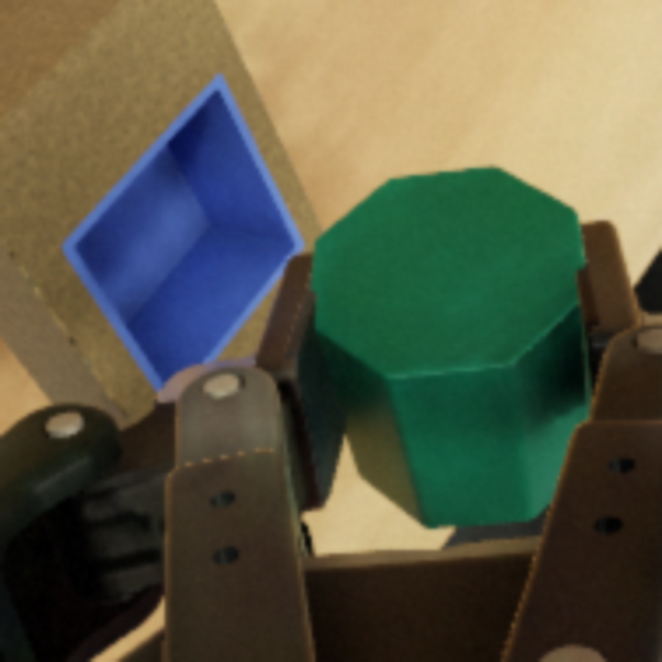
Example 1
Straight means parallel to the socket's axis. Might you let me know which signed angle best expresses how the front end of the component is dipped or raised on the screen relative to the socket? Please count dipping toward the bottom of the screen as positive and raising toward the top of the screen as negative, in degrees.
-14.9°
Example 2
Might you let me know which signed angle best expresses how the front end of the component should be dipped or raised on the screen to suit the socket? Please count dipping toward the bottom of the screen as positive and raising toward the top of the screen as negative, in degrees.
+14.9°
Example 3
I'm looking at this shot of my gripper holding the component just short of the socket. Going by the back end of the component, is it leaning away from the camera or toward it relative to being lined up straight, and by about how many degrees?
Toward the camera, 2.0°
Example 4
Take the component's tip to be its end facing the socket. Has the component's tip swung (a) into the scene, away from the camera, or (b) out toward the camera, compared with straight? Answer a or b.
a
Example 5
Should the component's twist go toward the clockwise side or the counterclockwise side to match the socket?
counterclockwise
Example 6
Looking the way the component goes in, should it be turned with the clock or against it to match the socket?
Against it
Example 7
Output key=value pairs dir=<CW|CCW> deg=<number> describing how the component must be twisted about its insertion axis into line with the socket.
dir=CCW deg=2.7
